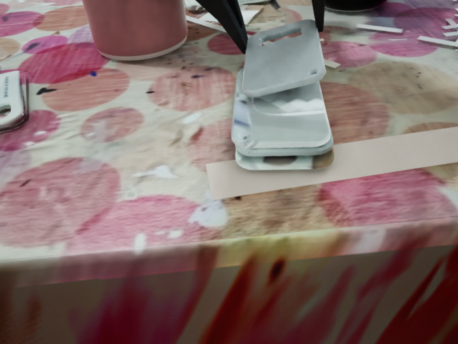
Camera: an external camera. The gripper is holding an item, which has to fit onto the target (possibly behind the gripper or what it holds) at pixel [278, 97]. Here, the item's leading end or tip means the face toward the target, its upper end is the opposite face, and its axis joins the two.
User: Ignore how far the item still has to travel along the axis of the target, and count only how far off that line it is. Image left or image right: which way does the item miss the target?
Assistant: Image right
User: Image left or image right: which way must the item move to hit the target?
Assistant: Image left
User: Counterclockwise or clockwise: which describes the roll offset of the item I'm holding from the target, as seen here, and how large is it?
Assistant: Clockwise, 1.7°.
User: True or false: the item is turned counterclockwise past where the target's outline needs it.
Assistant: False
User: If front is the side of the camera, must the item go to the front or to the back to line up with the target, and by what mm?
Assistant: To the front, 29.9 mm.
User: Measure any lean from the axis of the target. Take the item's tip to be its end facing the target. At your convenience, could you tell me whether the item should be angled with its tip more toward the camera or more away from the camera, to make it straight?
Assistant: Toward
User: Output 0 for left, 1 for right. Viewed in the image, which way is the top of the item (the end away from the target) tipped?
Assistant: 0
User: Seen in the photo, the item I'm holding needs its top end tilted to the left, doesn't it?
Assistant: No
